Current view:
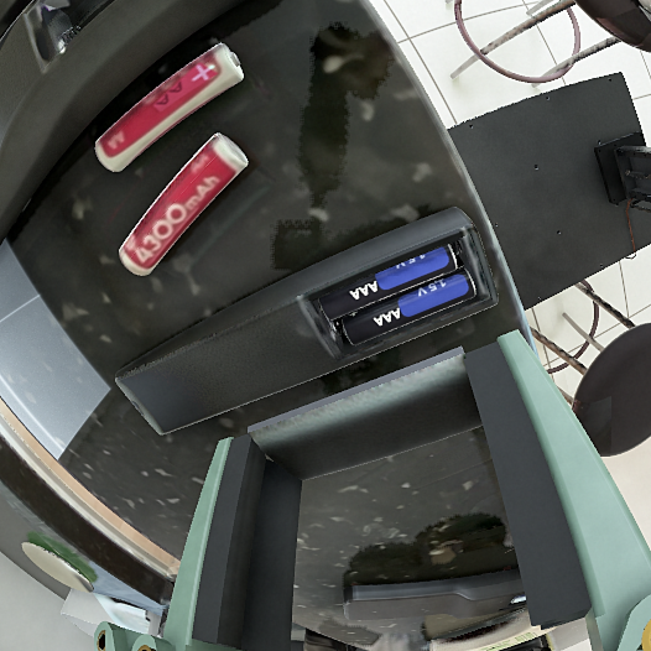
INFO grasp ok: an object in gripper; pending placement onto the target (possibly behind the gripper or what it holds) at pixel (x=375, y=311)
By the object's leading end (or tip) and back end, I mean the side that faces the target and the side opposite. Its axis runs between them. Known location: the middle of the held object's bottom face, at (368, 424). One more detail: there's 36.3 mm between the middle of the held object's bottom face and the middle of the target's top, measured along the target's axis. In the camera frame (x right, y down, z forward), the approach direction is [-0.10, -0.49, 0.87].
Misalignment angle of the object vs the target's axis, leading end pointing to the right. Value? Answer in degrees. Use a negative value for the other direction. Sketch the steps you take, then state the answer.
Leading end at (368, 424)
10 mm back along its center line: (369, 459)
If it were straight, that would be at (371, 454)
The difference has a component of 2.9 px to the left
At about 4.72 px/mm, that's 2.9 / 4.72 = 0.6 mm
Its back end leans asin(0.6 / 10) = 3° that way, so its leading end points to the right
So: 3
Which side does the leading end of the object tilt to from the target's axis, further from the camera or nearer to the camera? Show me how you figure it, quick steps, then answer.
If it were straight, the object would be seen about 40° from end-on
It's seen about 51° from end-on
Its back end leans 51 - 40 = 11° further from the camera, so its leading end points nearer to the camera
So: nearer
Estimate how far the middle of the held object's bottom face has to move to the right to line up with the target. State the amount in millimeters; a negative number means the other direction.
5.5
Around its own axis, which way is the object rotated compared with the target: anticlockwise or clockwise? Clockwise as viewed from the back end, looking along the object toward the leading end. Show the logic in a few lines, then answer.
Across its leading end, its midline runs from (278, 453) to (477, 385)
Matched to the target, that would run from (274, 449) to (479, 390)
So it's rolled about 4° anticlockwise
So: anticlockwise
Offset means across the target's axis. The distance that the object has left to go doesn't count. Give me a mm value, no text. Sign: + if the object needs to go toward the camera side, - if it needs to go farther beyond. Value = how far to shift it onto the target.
12.2
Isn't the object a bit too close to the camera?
No
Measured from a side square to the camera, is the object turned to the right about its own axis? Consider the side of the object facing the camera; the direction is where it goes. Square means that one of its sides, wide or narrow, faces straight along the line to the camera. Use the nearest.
no
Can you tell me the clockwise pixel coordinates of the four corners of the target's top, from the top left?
(244, 321), (477, 221), (501, 305), (289, 391)
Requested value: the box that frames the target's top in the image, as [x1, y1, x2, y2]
[244, 221, 501, 391]
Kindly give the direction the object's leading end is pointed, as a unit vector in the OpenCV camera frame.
[-0.05, -0.64, 0.77]
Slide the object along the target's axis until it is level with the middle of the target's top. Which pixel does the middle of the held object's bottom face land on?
(362, 349)
